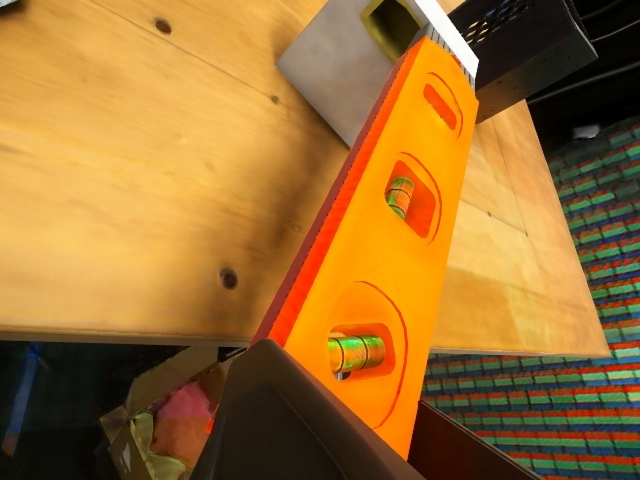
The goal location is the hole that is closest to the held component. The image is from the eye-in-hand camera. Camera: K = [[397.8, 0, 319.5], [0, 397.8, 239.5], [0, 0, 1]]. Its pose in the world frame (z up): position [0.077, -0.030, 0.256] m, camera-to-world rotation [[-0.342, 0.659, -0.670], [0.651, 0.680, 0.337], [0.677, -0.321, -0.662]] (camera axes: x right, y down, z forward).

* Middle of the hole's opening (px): (403, 40)
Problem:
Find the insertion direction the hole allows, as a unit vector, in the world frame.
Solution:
[-1.00, 0.00, 0.00]
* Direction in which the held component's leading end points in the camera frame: [0.35, -0.71, 0.61]
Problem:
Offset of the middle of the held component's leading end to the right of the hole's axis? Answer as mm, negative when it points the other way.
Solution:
24
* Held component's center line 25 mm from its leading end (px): (438, 78)
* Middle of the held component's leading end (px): (446, 55)
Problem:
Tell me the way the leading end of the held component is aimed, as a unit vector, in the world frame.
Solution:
[-1.00, -0.05, 0.06]
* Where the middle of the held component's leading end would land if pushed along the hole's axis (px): (448, 52)
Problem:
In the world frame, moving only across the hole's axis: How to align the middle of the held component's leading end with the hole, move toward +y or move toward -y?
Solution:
-y
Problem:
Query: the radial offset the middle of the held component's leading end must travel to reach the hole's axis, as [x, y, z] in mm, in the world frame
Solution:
[0.0, -19.4, -15.5]
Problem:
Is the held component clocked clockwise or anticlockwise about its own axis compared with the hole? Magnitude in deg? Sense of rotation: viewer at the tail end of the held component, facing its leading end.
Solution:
0.2 degrees anticlockwise
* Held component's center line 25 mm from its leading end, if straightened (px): (440, 74)
